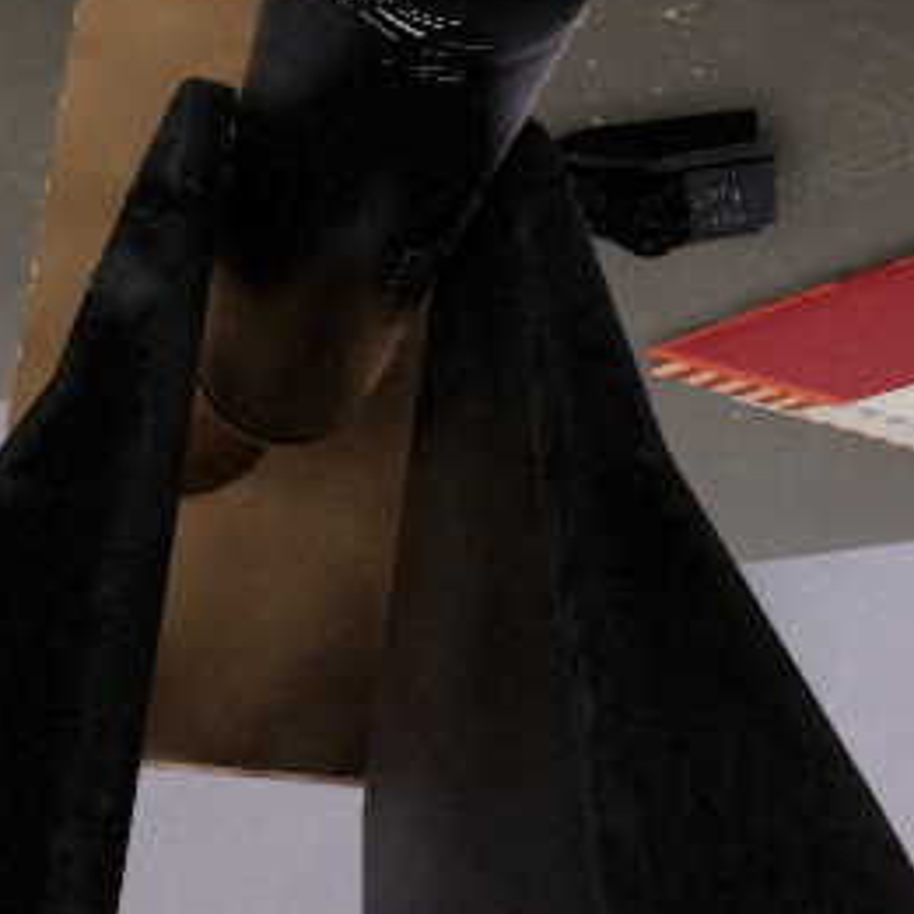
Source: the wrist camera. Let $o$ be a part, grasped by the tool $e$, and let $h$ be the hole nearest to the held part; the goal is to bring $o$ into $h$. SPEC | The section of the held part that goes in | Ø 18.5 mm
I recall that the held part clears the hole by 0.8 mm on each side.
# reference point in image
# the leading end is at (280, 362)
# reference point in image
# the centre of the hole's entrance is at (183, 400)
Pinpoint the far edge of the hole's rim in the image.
(167, 312)

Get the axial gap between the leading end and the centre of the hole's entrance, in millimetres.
4.9 mm

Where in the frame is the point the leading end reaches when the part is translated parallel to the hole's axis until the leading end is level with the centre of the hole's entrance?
(282, 378)

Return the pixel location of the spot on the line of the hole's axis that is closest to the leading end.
(178, 385)

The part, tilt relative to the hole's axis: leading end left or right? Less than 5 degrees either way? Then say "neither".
Left

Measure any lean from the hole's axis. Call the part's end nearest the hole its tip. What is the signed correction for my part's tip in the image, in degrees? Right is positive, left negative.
10°

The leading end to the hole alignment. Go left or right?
Left

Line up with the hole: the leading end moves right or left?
Left
